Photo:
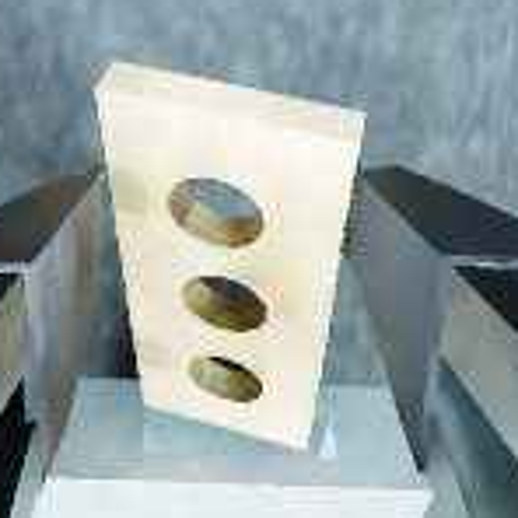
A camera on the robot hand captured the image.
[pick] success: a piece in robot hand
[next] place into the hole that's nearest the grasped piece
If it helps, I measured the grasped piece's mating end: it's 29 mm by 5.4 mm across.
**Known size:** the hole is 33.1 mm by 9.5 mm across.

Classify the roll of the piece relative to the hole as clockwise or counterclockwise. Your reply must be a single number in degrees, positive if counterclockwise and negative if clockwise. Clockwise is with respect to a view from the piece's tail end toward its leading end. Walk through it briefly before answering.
Across its leading end, its midline runs from (149, 391) to (308, 436)
Matched to the hole, that would run from (144, 410) to (310, 416)
So it's rolled about 14° clockwise
So: -14
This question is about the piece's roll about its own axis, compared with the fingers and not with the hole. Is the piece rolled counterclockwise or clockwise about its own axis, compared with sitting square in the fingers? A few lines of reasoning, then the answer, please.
Across its leading end, its midline runs from (149, 391) to (308, 436)
Square in the fingers, that would run from (144, 413) to (310, 413)
So it's rolled about 16° clockwise
So: Clockwise
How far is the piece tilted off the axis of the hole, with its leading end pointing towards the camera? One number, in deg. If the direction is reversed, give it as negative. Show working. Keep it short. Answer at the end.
Leading end at (227, 413)
50 mm back along its center line: (229, 221)
If it were straight, that would be at (229, 232)
The difference has a component of 10.9 px away from the camera
At about 6.24 px/mm, that's 10.9 / 6.24 = 1.7 mm
Its tail end leans asin(1.7 / 50) = 2° that way, so its leading end points towards the camera
So: 2
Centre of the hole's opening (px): (238, 427)
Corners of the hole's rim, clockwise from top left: (147, 397), (331, 403), (335, 458), (141, 451)
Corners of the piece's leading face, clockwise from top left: (154, 377), (312, 421), (305, 451), (143, 405)
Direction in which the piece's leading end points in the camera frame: [0.00, 0.76, 0.65]
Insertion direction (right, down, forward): [-0.01, 0.74, 0.67]
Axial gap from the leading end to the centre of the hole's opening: 5.1 mm
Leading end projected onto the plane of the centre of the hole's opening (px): (227, 426)
